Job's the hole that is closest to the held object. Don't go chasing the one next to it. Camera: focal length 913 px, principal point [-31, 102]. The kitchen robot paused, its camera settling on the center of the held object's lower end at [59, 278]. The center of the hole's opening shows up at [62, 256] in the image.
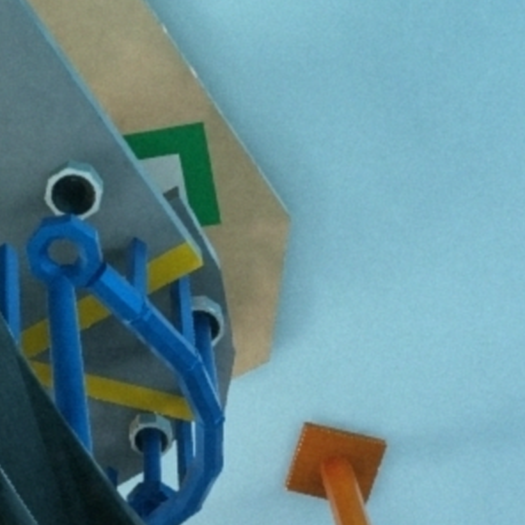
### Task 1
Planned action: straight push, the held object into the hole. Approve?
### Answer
Not yet. Tilt the held object's rear end 10° left and 12° toward the camera, pivoting on its leading end. Shift the held object 1.7 mm toward the camera. Then push it straight in.
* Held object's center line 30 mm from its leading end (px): [68, 385]
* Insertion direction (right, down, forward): [0.17, -0.29, 0.94]
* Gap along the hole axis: 6.9 mm
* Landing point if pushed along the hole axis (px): [61, 263]
